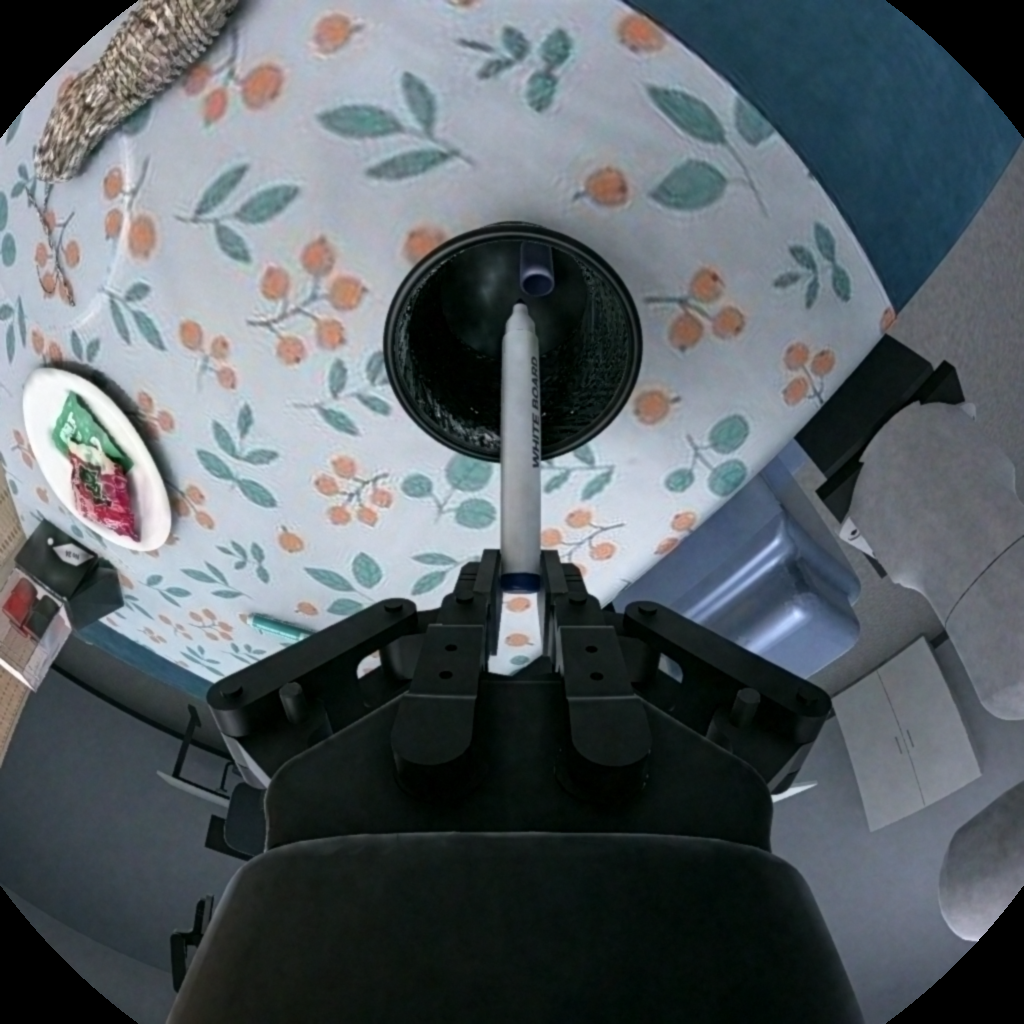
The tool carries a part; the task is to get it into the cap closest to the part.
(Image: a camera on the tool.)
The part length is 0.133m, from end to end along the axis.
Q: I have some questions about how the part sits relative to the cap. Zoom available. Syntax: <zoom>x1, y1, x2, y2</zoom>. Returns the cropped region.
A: <zoom>460, 230, 580, 350</zoom>
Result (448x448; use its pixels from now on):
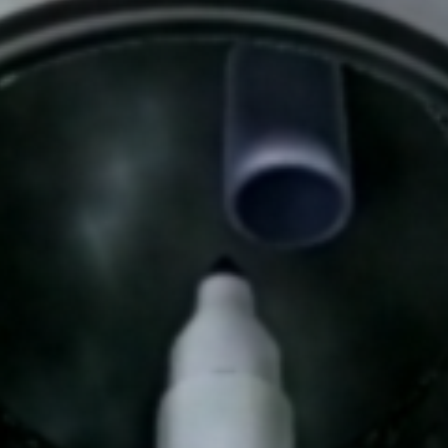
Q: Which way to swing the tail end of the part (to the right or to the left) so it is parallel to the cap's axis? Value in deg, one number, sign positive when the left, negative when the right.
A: 0
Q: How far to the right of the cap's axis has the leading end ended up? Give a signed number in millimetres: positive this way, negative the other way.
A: -8
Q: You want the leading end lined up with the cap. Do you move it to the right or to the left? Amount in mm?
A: 8 mm right
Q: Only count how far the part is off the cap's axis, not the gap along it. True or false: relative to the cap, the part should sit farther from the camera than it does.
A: False
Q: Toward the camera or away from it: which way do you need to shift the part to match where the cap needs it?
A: Toward
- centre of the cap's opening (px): (288, 205)
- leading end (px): (224, 259)
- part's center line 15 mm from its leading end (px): (225, 344)
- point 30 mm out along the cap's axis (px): (294, 381)
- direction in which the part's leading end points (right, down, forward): [0.01, -0.95, 0.31]
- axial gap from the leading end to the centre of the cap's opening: 6 mm
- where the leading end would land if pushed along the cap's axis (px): (224, 227)
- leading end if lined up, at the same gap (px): (290, 237)
